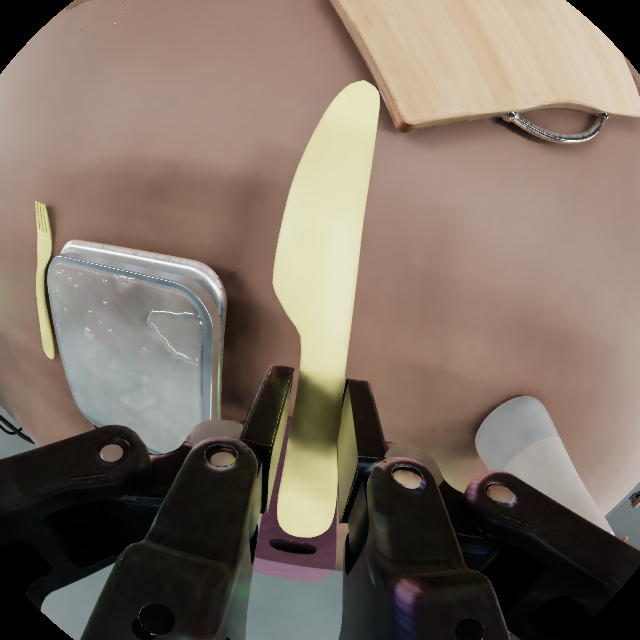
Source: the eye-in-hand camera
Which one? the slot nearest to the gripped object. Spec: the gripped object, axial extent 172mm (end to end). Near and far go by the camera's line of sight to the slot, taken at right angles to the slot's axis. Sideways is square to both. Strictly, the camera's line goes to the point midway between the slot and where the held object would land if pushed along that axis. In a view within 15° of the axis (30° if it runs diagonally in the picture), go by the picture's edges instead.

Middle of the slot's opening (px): [293, 546]
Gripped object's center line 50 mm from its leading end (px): [313, 457]
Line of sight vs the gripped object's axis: 33 deg
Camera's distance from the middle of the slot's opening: 15.4 cm
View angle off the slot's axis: 23 deg
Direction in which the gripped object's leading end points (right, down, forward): [-0.11, 0.97, 0.21]
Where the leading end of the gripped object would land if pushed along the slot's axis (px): [292, 547]
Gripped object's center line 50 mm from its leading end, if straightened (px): [342, 482]

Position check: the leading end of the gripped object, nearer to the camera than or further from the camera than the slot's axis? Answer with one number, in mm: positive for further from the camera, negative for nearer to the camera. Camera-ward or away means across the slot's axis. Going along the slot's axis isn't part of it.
0

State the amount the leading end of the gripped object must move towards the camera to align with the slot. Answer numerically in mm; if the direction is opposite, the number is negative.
0

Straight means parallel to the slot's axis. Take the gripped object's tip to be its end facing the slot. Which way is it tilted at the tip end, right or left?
right

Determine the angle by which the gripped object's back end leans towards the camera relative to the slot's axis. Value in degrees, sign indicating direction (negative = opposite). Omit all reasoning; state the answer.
-4
